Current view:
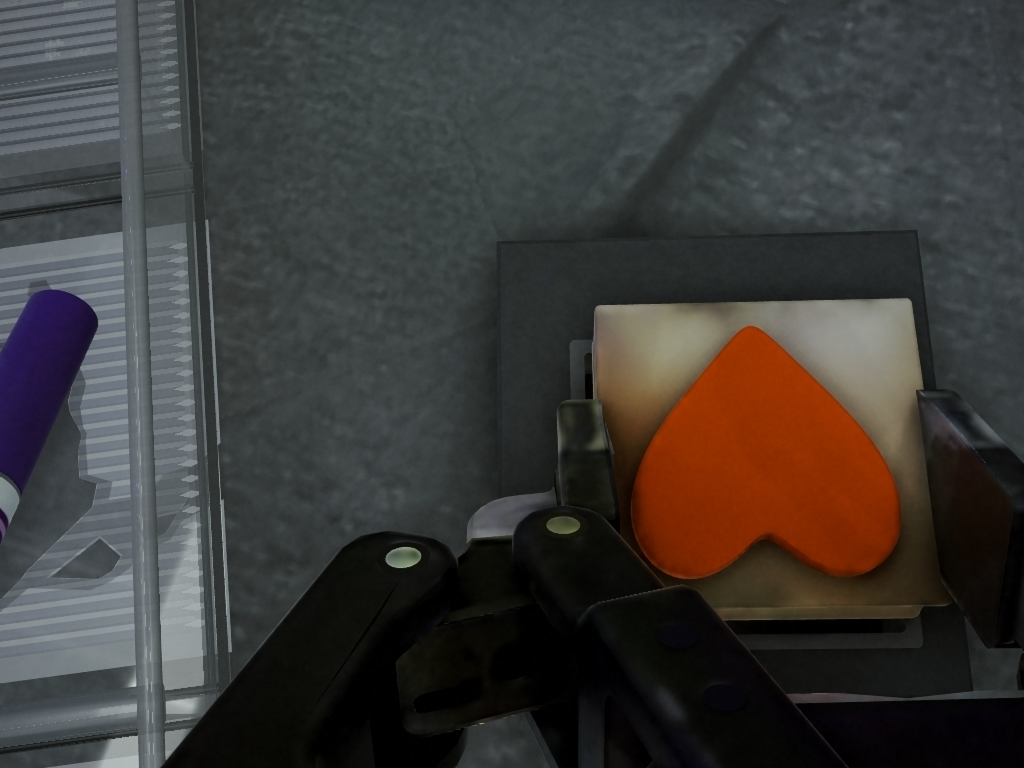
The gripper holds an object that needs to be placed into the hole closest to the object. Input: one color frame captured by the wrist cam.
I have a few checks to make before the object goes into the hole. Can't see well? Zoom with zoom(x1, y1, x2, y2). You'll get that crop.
zoom(404, 148, 1024, 768)
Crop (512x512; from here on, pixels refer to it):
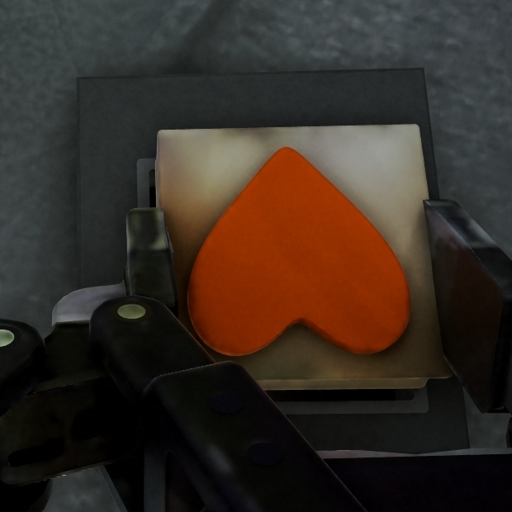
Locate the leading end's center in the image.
(281, 270)
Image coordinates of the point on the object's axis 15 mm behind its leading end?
(294, 250)
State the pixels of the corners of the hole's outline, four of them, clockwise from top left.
(148, 169), (389, 163), (414, 400), (155, 403)
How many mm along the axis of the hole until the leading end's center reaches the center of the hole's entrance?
Hard to tell when looking along the axis: about 4 to 24 mm. A look from the side would help.
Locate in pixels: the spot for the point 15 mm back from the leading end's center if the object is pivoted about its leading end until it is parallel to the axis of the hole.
(294, 254)
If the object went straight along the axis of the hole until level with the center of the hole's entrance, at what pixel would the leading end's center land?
(276, 276)
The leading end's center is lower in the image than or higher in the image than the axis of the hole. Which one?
Higher
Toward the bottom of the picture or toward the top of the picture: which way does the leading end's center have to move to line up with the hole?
Down
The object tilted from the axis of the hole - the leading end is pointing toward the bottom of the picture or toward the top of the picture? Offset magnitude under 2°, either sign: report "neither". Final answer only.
Down
